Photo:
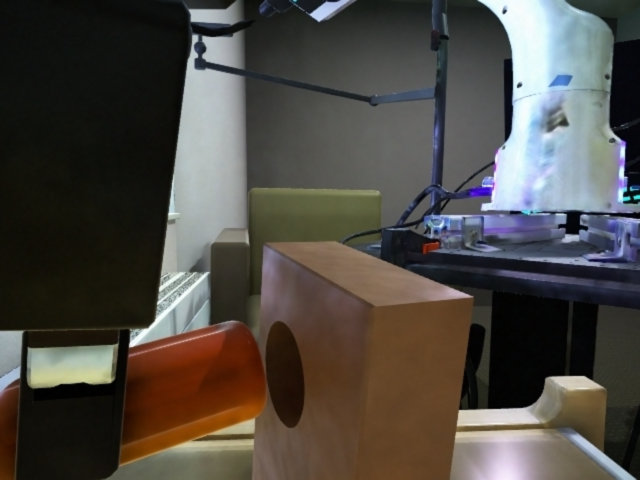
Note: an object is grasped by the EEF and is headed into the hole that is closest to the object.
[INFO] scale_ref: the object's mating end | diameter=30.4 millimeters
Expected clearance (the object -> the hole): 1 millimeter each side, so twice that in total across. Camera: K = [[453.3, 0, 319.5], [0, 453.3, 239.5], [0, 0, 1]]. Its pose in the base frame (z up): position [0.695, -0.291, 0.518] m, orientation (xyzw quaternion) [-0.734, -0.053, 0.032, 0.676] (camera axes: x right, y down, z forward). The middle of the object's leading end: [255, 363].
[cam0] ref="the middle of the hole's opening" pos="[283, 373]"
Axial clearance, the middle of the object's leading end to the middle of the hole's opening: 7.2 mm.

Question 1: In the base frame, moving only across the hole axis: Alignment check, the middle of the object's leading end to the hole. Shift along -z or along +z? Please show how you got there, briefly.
Move down in the image ≈ 4.0 mm, along [0.21, -0.31, -0.93]
Move farther from the camera ≈ -4.0 mm, along [-0.51, 0.77, -0.37]
z: 4.0 × -0.93 + -4.0 × -0.37 = -2.2 mm
=> -z
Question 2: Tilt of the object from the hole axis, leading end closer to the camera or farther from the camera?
Closer
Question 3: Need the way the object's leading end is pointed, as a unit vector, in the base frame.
[0.84, 0.51, 0.17]
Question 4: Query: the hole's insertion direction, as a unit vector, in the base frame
[0.83, 0.55, 0.00]
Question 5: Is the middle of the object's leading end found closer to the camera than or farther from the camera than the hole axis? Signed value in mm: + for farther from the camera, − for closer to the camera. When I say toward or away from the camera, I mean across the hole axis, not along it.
4.0
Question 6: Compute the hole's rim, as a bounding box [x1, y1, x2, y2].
[265, 320, 304, 427]
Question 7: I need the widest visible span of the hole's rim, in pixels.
108
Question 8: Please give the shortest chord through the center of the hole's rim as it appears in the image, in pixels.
37
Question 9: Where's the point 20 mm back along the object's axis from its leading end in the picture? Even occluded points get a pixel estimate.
[191, 383]
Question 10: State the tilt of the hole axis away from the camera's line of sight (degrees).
69
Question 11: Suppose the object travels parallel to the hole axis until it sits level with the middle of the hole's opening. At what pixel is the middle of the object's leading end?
[277, 360]
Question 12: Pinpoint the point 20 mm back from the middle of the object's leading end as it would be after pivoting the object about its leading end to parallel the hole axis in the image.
[190, 373]
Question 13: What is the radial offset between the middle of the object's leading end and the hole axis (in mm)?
5.6
